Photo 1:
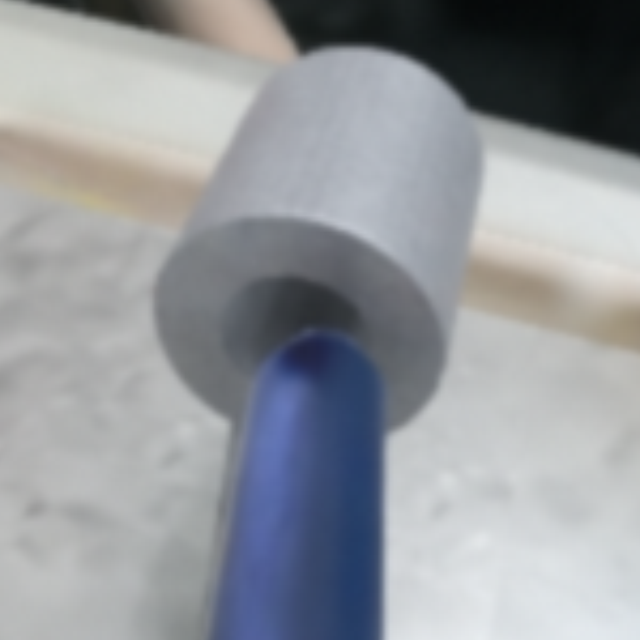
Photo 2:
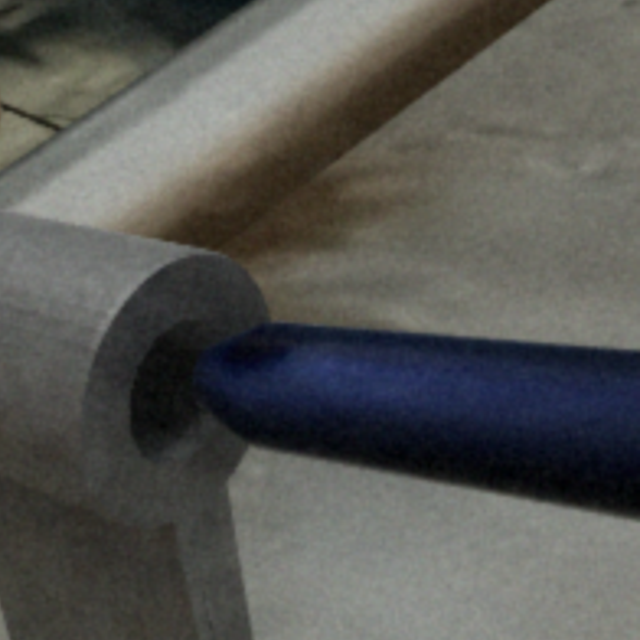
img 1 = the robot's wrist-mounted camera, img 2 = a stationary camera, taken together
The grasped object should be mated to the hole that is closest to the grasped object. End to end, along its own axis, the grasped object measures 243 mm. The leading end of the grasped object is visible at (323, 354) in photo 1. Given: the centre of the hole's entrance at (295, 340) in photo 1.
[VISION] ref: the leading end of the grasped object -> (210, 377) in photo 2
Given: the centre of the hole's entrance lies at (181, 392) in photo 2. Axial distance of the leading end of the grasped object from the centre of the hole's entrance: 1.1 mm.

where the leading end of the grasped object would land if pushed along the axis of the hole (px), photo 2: (199, 374)
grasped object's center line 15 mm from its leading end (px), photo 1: (310, 495)
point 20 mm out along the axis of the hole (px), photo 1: (227, 532)
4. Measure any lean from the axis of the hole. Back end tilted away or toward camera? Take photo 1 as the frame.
toward
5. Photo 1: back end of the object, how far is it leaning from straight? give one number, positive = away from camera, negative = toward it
-4°
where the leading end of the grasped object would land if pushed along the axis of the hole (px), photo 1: (326, 345)
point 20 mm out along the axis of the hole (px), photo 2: (416, 463)
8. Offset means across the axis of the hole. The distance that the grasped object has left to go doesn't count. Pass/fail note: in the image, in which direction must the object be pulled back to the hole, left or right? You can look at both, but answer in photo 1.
Left
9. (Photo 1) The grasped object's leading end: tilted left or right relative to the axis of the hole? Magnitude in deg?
8 degrees left
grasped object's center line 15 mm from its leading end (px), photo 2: (399, 402)
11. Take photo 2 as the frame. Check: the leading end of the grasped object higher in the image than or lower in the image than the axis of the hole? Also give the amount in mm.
2 mm higher
